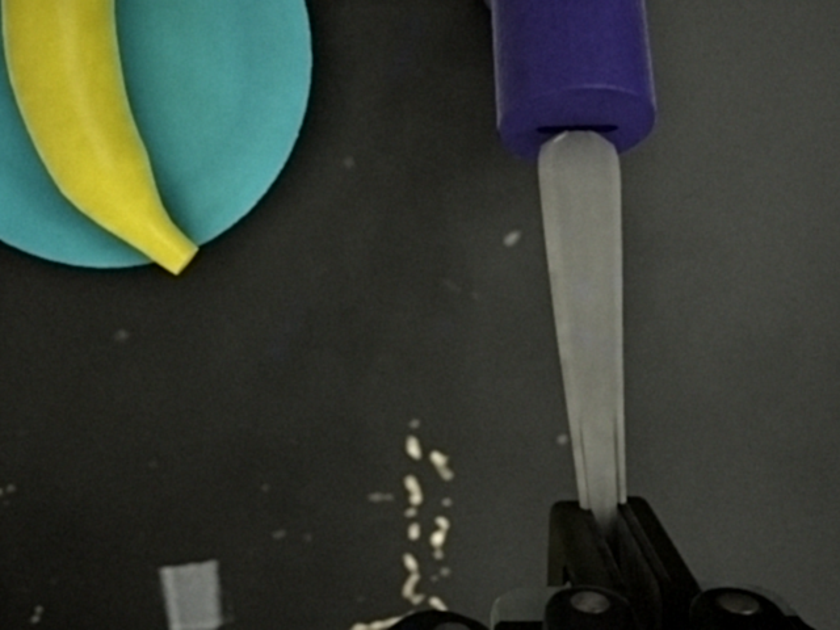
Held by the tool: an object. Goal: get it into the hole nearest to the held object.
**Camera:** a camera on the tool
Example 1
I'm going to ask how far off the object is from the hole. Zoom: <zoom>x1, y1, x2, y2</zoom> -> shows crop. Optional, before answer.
<zoom>400, 60, 720, 380</zoom>
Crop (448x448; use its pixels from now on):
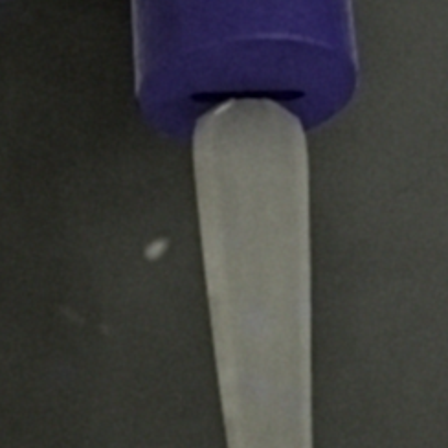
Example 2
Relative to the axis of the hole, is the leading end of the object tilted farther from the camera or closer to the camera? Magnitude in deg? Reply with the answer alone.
farther, 1°
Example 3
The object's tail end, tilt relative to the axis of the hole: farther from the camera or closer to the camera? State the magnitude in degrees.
closer, 1°
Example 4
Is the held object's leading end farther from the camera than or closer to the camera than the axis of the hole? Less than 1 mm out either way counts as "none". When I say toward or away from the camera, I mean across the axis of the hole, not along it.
none
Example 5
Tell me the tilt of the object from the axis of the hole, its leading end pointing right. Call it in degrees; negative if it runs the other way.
+1
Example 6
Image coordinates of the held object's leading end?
(246, 101)
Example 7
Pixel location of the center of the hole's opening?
(246, 96)
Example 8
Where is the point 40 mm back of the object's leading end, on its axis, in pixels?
(263, 368)
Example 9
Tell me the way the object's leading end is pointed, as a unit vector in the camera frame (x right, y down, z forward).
[0.00, -0.95, 0.31]
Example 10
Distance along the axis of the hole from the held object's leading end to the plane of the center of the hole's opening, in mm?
1 mm
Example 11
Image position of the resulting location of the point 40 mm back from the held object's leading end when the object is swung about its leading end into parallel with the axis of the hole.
(268, 368)
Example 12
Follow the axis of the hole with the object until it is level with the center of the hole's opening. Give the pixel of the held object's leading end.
(246, 94)
